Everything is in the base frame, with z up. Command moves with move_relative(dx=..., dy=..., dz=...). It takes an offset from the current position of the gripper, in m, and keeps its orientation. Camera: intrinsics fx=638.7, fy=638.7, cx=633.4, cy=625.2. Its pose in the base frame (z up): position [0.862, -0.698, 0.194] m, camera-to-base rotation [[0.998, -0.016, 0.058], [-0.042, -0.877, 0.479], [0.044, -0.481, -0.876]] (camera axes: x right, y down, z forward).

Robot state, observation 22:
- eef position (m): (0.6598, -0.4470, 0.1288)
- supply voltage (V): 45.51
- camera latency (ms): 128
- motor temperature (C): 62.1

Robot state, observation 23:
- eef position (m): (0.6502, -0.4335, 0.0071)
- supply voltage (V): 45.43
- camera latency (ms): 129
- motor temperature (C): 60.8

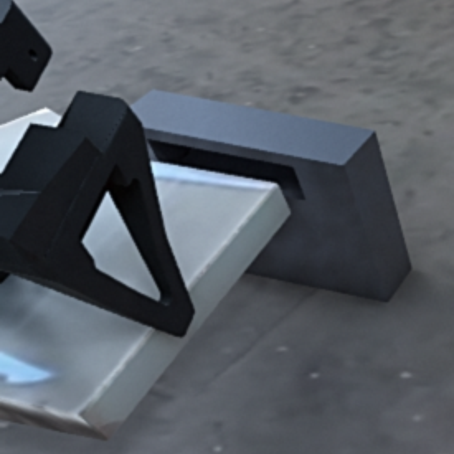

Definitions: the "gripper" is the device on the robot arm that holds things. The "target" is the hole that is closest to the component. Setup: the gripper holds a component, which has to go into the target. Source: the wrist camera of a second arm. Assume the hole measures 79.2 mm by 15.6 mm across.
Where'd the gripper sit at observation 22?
(0.6598, -0.4470, 0.1288)
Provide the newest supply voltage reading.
45.43 V
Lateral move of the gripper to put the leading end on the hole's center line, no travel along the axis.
move_relative(dx=-0.0001, dy=0.0000, dz=0.0005)
